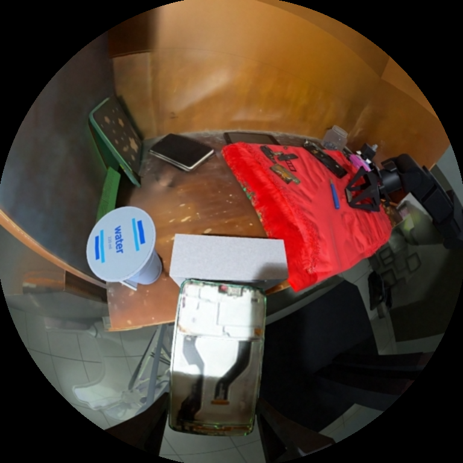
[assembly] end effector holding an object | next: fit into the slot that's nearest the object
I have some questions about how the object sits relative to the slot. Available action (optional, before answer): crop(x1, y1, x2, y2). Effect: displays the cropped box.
crop(150, 210, 350, 410)
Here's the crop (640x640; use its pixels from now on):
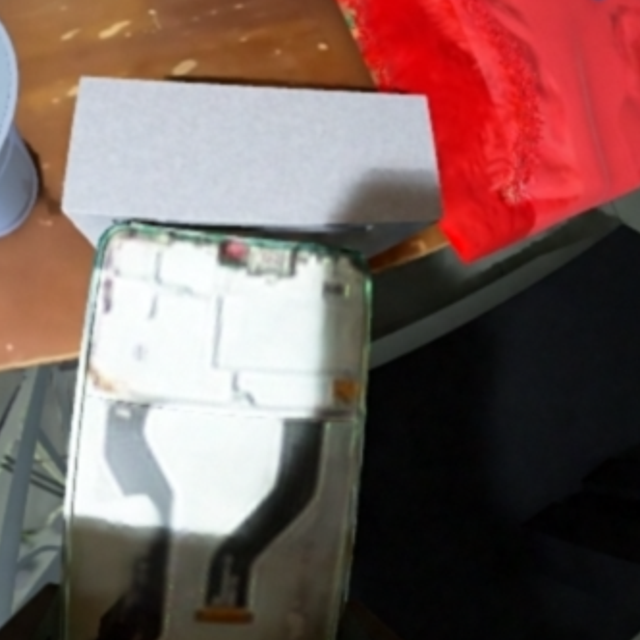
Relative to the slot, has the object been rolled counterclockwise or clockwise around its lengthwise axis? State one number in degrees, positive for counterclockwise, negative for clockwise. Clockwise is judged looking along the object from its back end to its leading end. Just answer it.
+1
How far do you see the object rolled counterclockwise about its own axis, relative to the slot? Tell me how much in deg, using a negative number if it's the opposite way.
+1
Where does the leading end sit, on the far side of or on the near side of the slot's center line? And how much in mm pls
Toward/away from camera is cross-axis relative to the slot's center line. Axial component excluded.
Can't tell exactly from this view: probably between 9.0 mm to the near side and 2.0 mm to the far side. I'd look again from closer, or from another side.
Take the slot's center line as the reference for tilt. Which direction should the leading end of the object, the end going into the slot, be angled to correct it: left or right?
left
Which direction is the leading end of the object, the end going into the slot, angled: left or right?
right
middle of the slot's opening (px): [245, 228]
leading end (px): [238, 237]
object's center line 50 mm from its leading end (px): [220, 428]
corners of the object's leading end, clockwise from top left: [114, 218], [360, 246], [354, 249], [117, 223]
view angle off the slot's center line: 78°
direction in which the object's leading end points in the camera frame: [0.08, -0.86, 0.50]
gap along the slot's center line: 4.0 mm
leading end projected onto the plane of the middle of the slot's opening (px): [238, 222]
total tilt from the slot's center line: 5°
